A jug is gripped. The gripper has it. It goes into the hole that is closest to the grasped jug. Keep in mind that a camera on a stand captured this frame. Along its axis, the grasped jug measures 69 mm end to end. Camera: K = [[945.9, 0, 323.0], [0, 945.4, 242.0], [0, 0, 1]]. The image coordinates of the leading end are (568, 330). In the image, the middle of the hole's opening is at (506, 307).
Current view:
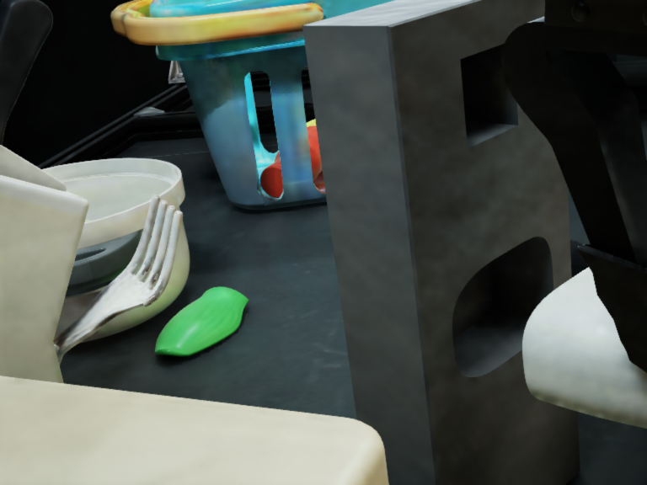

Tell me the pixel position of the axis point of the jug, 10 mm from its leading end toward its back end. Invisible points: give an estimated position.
(604, 338)
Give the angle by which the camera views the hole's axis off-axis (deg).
58°
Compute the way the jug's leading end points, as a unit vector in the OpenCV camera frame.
[-0.69, -0.13, 0.71]
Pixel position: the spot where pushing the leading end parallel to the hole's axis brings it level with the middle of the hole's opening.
(505, 314)
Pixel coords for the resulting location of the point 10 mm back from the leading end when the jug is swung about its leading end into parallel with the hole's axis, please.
(605, 339)
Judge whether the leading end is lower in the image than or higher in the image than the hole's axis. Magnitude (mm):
lower, 1.6 mm
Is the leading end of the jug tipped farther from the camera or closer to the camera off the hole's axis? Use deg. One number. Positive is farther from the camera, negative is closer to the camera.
+2
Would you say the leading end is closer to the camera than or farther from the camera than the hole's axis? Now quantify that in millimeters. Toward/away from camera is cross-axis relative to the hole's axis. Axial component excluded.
farther, 0.7 mm
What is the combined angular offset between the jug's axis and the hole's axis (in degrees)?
2°
